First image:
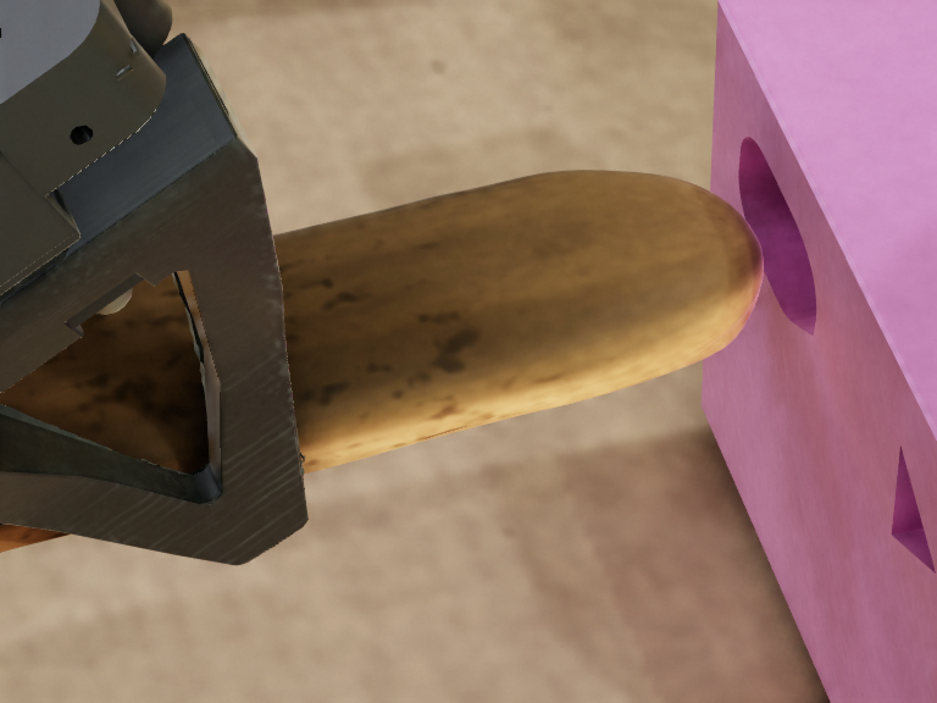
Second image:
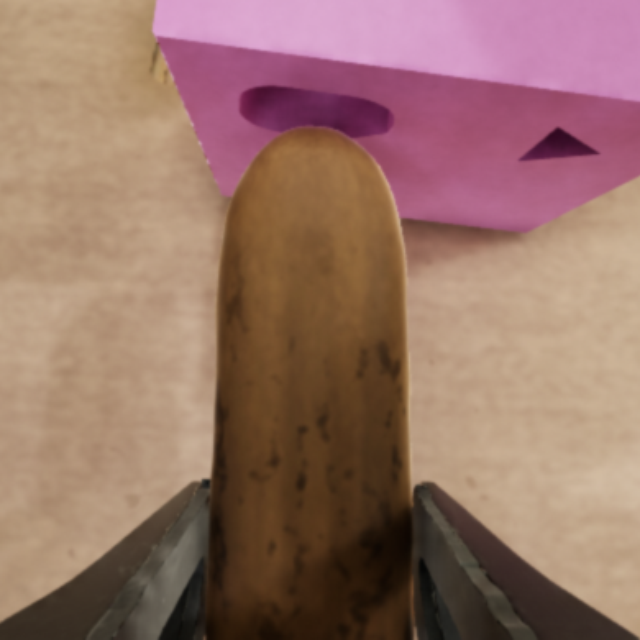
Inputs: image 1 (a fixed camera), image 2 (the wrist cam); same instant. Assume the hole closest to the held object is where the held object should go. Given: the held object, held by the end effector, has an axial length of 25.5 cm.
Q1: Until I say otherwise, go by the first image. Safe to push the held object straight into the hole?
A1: No. Swing the held object's rear end 2.7 deg up in the image and 5.1 deg away from the camera, pivoting on its leading end. Then slide it straight in.

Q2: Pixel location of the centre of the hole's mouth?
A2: (776, 240)

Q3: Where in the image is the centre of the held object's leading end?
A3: (755, 245)

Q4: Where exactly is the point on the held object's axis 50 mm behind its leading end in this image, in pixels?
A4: (407, 332)

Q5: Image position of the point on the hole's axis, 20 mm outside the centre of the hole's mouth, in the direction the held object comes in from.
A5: (634, 269)

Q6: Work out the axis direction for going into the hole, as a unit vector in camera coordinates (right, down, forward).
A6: [0.97, -0.19, 0.17]

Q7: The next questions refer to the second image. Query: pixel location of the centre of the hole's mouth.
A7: (315, 116)

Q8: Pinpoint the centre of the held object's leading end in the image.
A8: (314, 130)

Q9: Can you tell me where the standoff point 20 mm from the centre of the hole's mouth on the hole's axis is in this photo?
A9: (305, 208)

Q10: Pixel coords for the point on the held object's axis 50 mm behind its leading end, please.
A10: (311, 369)

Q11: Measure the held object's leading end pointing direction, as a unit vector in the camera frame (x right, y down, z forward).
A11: [0.01, -0.99, 0.12]

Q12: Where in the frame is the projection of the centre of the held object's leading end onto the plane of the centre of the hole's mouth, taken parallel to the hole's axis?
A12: (315, 116)

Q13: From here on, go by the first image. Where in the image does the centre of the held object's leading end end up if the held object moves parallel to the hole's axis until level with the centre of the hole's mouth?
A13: (776, 241)
